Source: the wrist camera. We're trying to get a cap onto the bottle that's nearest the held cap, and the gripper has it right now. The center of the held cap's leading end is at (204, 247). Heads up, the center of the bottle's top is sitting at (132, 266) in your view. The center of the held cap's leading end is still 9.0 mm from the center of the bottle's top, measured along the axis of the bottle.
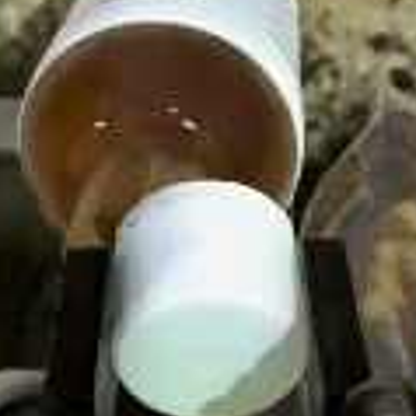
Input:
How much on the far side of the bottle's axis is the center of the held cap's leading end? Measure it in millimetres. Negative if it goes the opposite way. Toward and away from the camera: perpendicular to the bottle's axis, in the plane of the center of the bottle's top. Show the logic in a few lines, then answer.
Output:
Leading end at (204, 247), bottle at (132, 266)
Gap along the axis ≈ 9.0 mm
Pushed straight on, it lands at (207, 222)
Its miss has a component of 56.2 px towards the camera
Scale that way ≈ 5.06 px/mm
Offset = 56.2 / 5.06 = 11.1 mm
Final answer: -11.1
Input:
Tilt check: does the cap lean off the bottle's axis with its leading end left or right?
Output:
Left
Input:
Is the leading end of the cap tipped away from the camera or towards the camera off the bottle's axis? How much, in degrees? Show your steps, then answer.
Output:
If it were straight, the cap would be seen about 28° from end-on
It's seen about 46° from end-on
Its back end leans 46 - 28 = 18° away from the camera, so its leading end points towards the camera
Final answer: 18° towards
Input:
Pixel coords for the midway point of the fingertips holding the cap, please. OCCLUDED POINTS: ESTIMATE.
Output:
(207, 285)
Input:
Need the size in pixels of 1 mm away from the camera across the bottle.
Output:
5.0
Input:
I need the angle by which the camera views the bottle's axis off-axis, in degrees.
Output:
30
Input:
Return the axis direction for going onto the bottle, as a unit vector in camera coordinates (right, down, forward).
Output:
[0.08, -0.32, 0.94]
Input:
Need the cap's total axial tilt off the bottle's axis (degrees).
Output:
19
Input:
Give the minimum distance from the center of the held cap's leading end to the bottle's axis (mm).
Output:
16.1
